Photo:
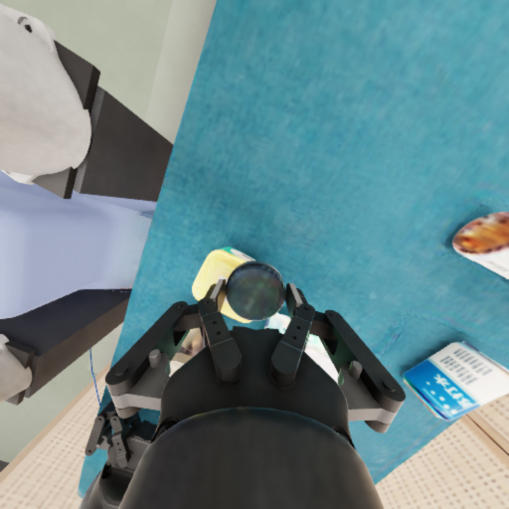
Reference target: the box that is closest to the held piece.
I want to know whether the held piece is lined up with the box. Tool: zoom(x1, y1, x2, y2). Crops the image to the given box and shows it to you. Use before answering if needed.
zoom(150, 170, 370, 390)
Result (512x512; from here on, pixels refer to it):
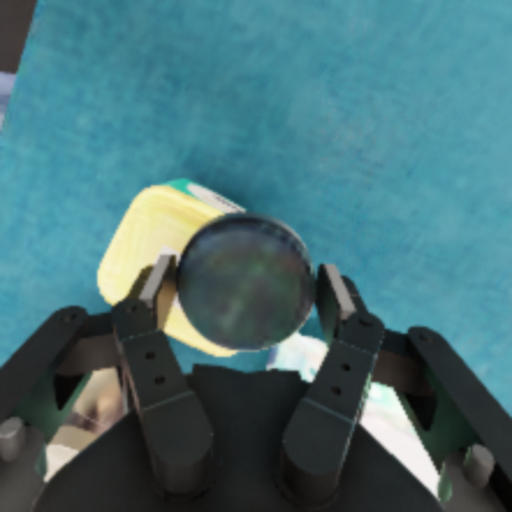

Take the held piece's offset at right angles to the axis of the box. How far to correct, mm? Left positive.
25.9 mm

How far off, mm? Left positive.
-25.9 mm

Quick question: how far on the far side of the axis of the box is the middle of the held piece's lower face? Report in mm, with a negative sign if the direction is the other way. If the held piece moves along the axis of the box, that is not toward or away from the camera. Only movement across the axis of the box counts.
-10.7

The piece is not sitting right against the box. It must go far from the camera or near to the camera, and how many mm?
Far from the camera, by 10.7 mm.

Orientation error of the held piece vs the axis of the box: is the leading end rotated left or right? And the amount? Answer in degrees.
0°

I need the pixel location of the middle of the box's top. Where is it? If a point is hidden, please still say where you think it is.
(190, 283)

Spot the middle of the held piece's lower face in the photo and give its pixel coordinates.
(244, 276)

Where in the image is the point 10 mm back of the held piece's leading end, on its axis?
(244, 286)

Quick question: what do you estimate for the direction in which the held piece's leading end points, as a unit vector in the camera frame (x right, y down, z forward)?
[0.02, -0.24, 0.97]

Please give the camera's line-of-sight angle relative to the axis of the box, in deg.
30

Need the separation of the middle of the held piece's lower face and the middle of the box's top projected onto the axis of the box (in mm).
2.0

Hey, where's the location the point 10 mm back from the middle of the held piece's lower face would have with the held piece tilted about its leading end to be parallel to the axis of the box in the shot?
(244, 286)

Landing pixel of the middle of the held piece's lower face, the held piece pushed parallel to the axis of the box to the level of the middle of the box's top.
(245, 274)
